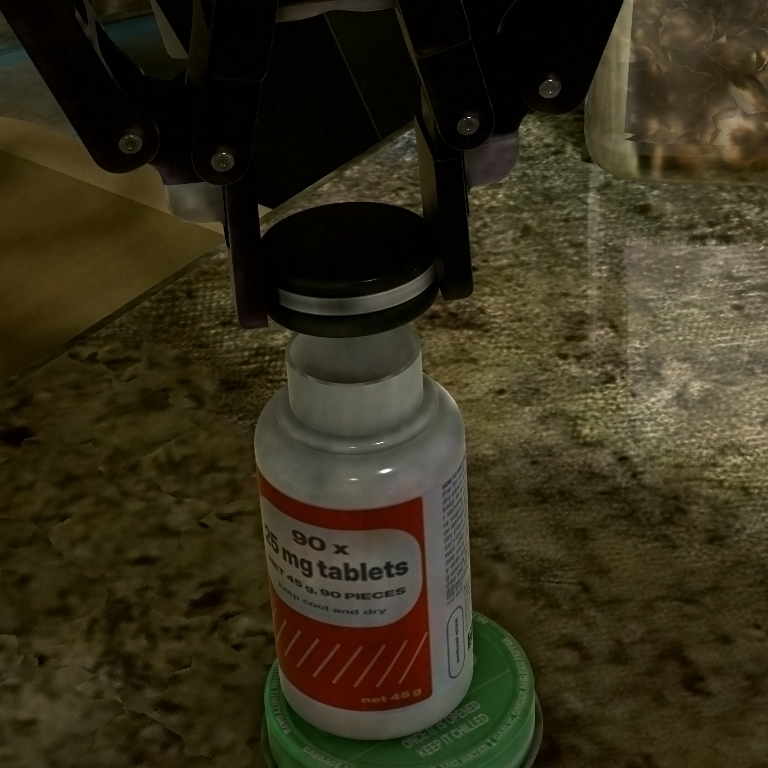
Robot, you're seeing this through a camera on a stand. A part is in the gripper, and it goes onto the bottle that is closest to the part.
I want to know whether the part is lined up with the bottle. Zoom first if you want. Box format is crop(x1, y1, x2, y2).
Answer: crop(180, 210, 500, 530)
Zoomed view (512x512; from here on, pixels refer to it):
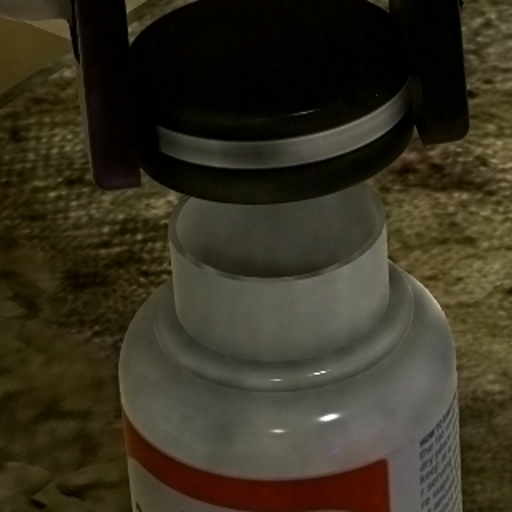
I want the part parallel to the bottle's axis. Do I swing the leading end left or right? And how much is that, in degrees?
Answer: left, 1 degree
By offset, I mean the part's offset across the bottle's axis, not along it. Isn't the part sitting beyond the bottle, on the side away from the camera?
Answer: No
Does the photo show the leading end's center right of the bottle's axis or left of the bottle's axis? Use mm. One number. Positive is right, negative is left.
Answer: 0
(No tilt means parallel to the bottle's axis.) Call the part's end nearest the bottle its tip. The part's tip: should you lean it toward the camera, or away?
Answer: away
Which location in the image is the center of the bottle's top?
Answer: [276, 220]
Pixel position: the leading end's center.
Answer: [273, 136]
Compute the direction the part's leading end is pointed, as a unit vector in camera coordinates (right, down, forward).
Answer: [0.07, 0.86, 0.51]
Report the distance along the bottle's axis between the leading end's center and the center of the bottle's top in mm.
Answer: 17 mm
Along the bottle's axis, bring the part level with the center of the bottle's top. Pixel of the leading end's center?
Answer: [281, 236]
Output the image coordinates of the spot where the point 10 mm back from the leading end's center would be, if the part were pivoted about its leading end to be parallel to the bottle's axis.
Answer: [268, 75]
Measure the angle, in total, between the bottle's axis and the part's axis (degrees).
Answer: 4 degrees
